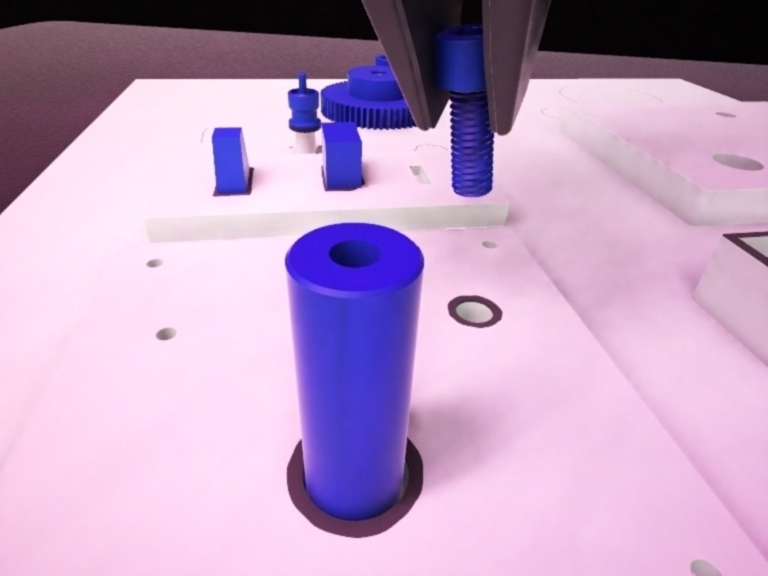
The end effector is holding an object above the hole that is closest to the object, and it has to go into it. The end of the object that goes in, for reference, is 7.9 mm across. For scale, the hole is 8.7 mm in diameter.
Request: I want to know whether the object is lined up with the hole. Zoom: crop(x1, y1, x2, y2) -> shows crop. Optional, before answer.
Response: crop(270, 0, 730, 460)
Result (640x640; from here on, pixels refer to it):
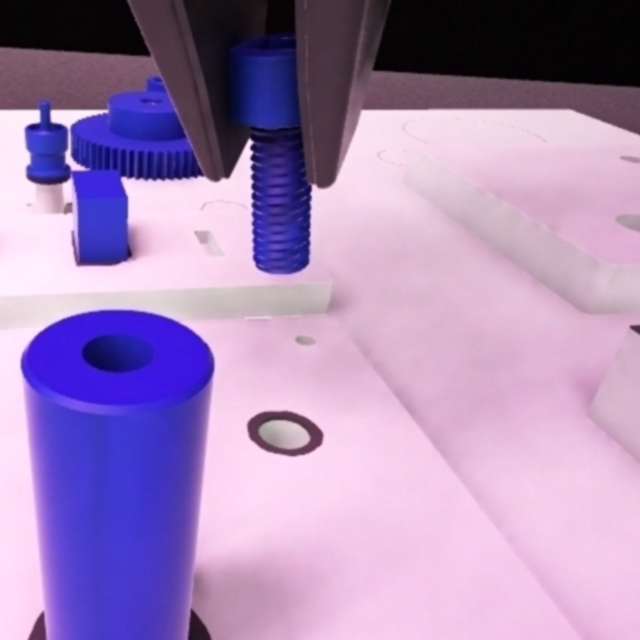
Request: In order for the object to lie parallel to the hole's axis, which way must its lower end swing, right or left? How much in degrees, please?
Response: left, 7°
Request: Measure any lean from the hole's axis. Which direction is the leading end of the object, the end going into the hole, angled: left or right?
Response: right
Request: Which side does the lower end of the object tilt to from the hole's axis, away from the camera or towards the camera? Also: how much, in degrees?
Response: away, 4°
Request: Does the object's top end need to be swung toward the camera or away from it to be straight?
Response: The top end needs to be swung away from the camera.
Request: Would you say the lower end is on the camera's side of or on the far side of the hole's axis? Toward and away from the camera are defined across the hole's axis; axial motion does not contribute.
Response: camera's side
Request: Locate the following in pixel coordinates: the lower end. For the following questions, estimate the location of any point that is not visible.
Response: (281, 261)
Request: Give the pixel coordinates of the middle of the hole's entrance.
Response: (284, 432)
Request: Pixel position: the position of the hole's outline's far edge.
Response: (286, 417)
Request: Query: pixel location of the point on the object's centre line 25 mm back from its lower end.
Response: (281, 69)
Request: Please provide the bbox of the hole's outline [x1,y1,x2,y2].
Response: [258, 416, 310, 449]
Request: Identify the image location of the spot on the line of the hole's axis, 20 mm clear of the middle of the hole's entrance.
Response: (303, 327)
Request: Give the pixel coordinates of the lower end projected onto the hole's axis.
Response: (315, 262)
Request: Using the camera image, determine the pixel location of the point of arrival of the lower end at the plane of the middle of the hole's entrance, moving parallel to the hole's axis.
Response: (255, 432)
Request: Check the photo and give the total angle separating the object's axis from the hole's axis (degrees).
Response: 8°
